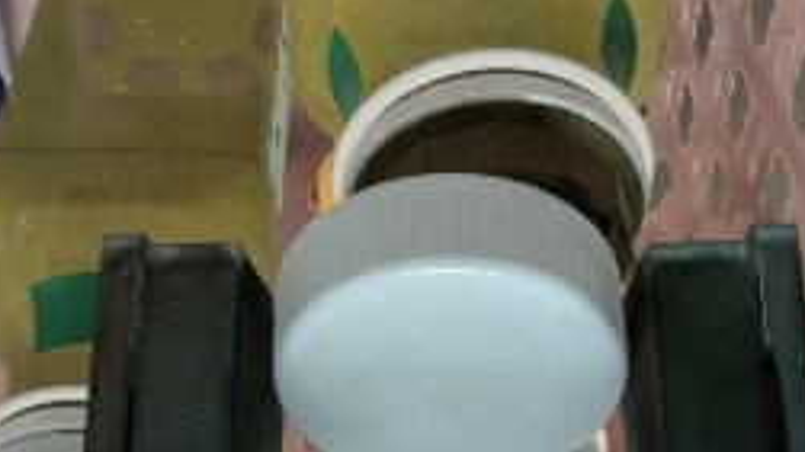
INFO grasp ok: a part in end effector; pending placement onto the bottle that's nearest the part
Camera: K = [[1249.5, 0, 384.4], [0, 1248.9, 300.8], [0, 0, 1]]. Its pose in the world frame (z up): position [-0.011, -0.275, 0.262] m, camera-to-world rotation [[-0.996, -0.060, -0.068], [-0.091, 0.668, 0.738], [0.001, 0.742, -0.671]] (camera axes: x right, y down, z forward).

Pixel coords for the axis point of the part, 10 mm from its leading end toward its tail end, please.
(449, 368)
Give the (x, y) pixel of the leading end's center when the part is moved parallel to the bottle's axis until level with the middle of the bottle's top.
(443, 231)
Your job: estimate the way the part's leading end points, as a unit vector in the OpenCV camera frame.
[0.01, -0.73, 0.68]
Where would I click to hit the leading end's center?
(446, 300)
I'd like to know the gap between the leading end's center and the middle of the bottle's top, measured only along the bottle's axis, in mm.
11
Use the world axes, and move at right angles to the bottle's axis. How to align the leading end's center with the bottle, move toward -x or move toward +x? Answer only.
-x
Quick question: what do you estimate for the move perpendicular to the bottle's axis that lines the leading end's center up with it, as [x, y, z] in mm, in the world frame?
[-7.7, 5.8, 0.0]
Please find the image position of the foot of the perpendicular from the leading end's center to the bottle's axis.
(505, 337)
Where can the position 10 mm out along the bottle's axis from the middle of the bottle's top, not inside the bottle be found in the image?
(505, 330)
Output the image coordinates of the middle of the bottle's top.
(499, 268)
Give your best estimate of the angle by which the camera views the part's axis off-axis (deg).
47
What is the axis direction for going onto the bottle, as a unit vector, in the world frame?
[0.00, 0.00, -1.00]
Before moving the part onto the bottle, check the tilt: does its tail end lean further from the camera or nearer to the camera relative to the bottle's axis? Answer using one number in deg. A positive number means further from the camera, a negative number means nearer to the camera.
-1
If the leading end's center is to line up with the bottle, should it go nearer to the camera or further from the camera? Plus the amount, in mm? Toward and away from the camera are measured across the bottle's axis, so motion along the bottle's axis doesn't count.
7 mm further
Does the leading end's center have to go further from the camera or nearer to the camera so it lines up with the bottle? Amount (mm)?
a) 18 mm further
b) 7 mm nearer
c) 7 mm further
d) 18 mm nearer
c
